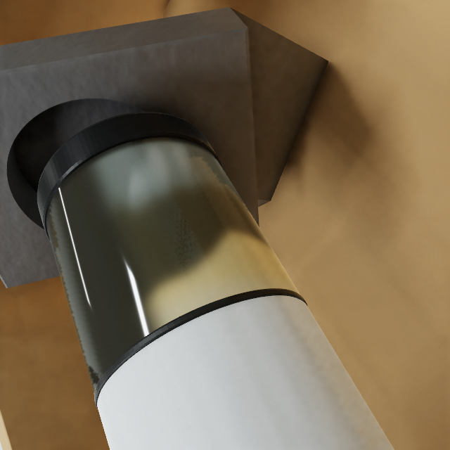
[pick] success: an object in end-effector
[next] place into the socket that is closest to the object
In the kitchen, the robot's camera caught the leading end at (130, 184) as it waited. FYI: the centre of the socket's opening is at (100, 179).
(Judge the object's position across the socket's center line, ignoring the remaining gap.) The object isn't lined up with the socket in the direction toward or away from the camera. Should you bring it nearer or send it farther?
Farther

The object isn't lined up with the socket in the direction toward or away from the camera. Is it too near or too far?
Too near

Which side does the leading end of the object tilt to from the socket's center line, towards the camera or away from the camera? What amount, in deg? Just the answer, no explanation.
12 deg towards

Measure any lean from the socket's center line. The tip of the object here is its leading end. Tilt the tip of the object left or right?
Right

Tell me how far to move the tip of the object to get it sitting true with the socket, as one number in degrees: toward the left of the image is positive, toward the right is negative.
-13°

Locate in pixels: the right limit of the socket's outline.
(184, 174)

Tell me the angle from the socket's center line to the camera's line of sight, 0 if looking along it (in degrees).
33

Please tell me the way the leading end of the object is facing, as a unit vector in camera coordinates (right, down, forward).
[-0.42, -0.73, 0.54]

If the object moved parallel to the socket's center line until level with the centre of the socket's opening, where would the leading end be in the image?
(128, 167)

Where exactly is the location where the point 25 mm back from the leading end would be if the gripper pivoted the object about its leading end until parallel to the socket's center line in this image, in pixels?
(136, 230)
